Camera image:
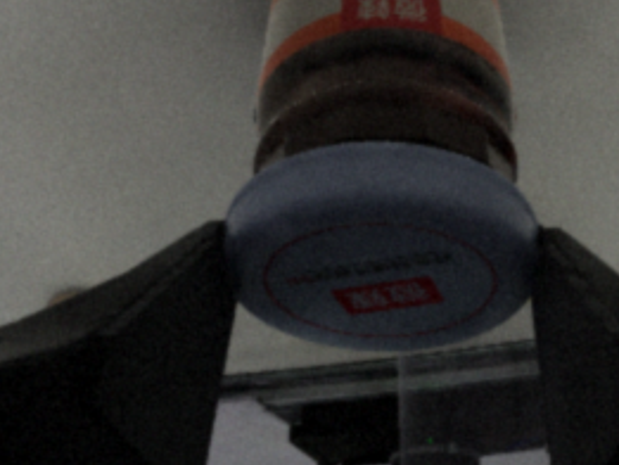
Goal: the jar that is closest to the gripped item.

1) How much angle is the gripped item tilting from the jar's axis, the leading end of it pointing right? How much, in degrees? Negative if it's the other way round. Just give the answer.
1
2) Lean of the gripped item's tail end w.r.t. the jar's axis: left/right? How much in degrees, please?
Left, 1°
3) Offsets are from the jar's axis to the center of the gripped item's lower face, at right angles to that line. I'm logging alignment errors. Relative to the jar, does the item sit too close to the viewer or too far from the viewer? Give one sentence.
It sits too close to the viewer.
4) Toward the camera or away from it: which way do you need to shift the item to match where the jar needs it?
Away
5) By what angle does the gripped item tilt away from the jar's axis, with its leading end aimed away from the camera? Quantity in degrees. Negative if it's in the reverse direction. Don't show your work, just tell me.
0
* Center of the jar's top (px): [385, 219]
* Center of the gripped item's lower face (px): [381, 240]
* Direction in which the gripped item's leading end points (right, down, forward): [0.02, -0.80, 0.60]
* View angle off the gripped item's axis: 58°
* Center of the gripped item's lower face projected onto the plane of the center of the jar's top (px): [381, 203]
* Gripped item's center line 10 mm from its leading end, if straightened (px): [380, 283]
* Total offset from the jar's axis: 5.9 mm
